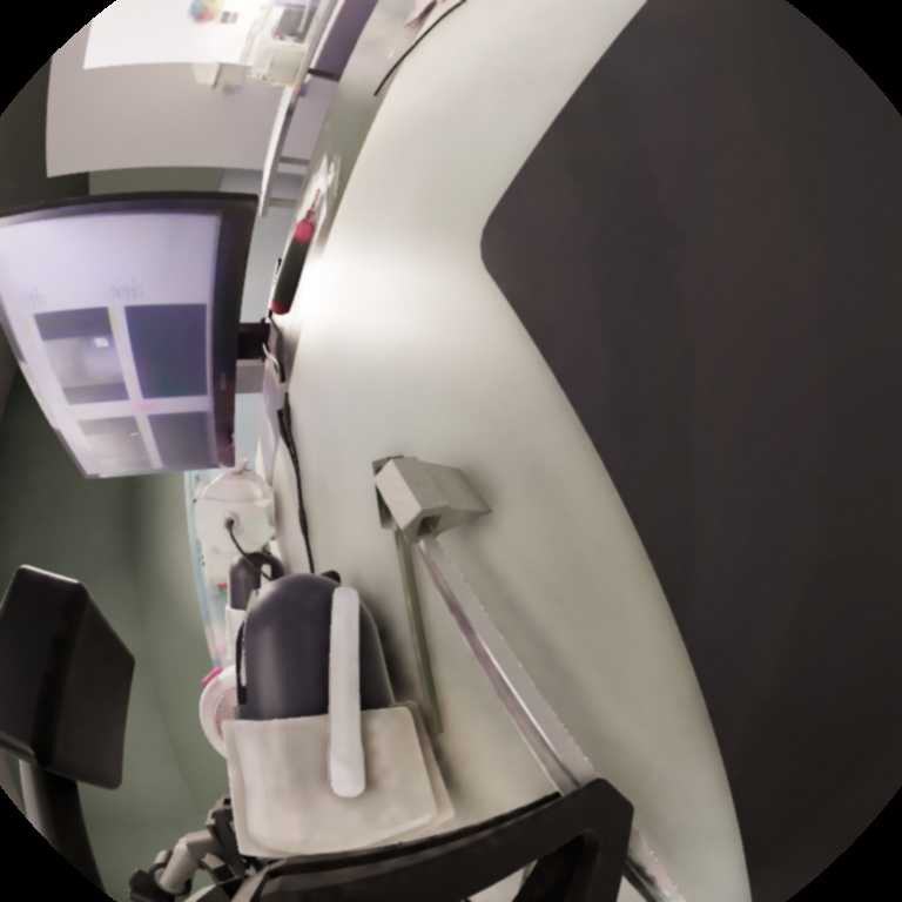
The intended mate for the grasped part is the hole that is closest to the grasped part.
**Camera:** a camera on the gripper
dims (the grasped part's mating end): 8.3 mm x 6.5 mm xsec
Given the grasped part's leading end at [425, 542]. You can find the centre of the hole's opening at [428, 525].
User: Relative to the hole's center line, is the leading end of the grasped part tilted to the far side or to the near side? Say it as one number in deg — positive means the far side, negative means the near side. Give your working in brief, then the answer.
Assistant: If it were straight, the grasped part would be seen about 60° from end-on
It's seen about 59° from end-on
Its tail end leans 60 - 59 = 1° to the near side, so its leading end points to the far side
Answer: 1
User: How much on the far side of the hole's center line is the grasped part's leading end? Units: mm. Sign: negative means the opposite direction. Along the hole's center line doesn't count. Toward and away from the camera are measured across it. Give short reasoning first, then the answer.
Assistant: Leading end at [425, 542], hole at [428, 525]
Gap along the axis ≈ 0.9 mm
Pushed straight in, it lands at [424, 540]
Its miss has a component of 10.6 px to the far side
Scale that way ≈ 1.54 px/mm
Offset = 10.6 / 1.54 = 6.9 mm
Answer: 6.9
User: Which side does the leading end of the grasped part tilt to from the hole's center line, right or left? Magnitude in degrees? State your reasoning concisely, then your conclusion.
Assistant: Leading end at [425, 542]
50 mm back along its center line: [502, 670]
If it were straight, that would be at [506, 668]
The difference has a component of 3.7 px left
At about 3.54 px/mm, that's 3.7 / 3.54 = 1.0 mm
Its tail end leans asin(1.0 / 50) = 1° that way, so its leading end points right
Answer: 1° right
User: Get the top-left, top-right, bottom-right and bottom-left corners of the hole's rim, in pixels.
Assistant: [422, 517], [442, 513], [434, 532], [415, 536]
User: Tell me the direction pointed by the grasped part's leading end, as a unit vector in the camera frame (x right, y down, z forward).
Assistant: [-0.46, -0.61, 0.64]
